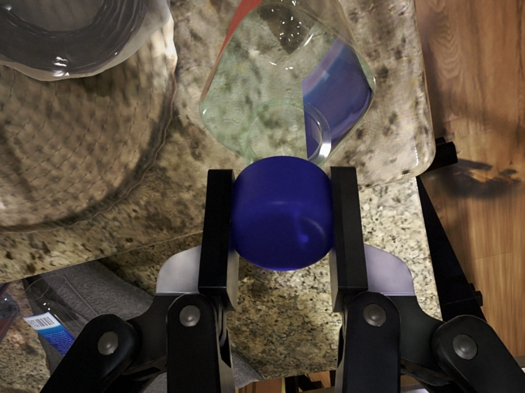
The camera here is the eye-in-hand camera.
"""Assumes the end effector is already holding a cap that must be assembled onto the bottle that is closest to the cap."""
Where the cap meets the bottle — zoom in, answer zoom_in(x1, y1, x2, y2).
zoom_in(200, 80, 380, 260)
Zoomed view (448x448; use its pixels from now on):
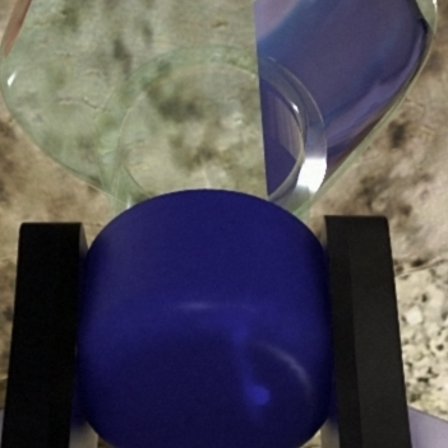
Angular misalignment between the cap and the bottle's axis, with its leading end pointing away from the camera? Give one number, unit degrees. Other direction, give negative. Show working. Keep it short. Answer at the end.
Leading end at (205, 286)
20 mm back along its center line: (204, 407)
If it were straight, that would be at (204, 394)
The difference has a component of 13.9 px away from the camera
At about 6.64 px/mm, that's 13.9 / 6.64 = 2.1 mm
Its back end leans asin(2.1 / 20) = 6° that way, so its leading end points toward the camera
Answer: -6
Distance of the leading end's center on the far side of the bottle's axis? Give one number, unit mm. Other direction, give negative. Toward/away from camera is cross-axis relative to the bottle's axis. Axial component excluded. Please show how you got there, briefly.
Leading end at (205, 286), bottle at (209, 210)
Gap along the axis ≈ 6.4 mm
Pushed straight on, it lands at (206, 257)
Its miss has a component of 47.1 px away from the camera
Scale that way ≈ 6.48 px/mm
Offset = 47.1 / 6.48 = 7.3 mm
Answer: 7.3
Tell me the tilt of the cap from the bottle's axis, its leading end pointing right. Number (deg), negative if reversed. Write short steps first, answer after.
Leading end at (205, 286)
20 mm back along its center line: (204, 407)
If it were straight, that would be at (204, 394)
The difference has a component of 0.3 px right
At about 9.07 px/mm, that's 0.3 / 9.07 = 0.0 mm
Its back end leans asin(0.0 / 20) = 0° that way
Answer: 0
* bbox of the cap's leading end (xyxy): [81, 187, 331, 370]
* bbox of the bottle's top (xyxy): [109, 118, 310, 290]
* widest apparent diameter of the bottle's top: 202 px
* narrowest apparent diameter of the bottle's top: 171 px
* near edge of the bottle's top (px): (210, 118)
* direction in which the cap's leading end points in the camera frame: [0.04, -0.68, 0.73]
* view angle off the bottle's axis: 32°
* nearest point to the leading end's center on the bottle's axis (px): (208, 238)
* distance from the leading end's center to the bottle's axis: 7.3 mm
